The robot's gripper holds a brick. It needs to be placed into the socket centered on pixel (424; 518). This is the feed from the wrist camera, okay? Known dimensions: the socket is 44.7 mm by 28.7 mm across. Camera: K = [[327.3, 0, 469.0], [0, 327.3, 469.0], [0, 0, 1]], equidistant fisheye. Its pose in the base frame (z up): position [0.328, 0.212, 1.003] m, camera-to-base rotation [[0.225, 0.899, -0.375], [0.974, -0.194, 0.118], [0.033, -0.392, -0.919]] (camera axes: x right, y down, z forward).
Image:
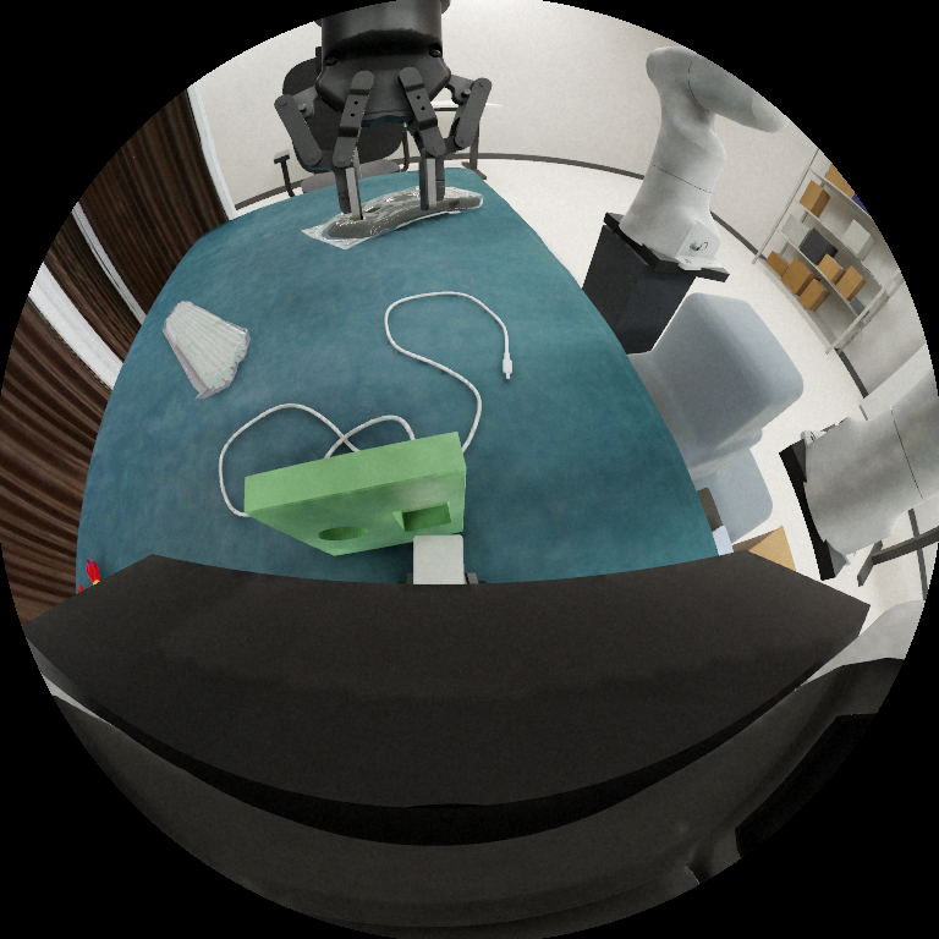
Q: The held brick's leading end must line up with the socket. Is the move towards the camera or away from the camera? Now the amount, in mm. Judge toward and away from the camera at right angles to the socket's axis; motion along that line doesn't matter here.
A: Hard to tell from this view: probably between 28.0 mm towards and 17.0 mm towards. I'd look again from closer, or from another side.
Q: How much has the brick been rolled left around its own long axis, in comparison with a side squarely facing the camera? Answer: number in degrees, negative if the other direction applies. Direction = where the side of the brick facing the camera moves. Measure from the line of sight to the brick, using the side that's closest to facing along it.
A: 4
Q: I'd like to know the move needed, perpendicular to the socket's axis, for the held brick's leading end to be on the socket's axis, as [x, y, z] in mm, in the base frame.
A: [0.0, -5.4, 24.5]
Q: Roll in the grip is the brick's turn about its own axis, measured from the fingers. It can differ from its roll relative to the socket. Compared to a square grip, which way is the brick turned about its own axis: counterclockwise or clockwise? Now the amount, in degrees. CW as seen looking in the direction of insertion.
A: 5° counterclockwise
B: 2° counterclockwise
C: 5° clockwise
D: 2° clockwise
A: A
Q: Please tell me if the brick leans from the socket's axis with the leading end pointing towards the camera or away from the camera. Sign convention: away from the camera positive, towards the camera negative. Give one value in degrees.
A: 1
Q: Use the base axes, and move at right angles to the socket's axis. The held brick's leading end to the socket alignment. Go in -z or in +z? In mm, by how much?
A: Unclear from this view: somewhere between 20.0 mm +z and 31.0 mm +z. A closer look or another angle would help.
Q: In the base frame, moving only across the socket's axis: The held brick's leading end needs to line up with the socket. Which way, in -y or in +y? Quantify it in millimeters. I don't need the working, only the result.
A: 5.4 mm -y
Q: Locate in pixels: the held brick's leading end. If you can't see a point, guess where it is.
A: (440, 542)
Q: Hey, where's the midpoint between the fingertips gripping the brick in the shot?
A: (442, 592)
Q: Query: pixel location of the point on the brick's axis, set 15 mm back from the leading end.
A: (440, 567)
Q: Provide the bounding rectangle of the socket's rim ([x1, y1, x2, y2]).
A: [391, 500, 451, 532]
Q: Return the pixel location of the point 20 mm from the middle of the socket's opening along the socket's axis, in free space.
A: (431, 554)
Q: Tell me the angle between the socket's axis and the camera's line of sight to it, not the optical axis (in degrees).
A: 75
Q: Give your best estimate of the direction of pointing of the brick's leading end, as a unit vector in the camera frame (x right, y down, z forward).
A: [-0.03, -0.91, 0.42]
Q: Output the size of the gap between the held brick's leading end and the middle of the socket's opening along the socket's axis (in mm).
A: 10.2
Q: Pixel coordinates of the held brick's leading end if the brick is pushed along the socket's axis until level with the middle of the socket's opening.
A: (437, 526)
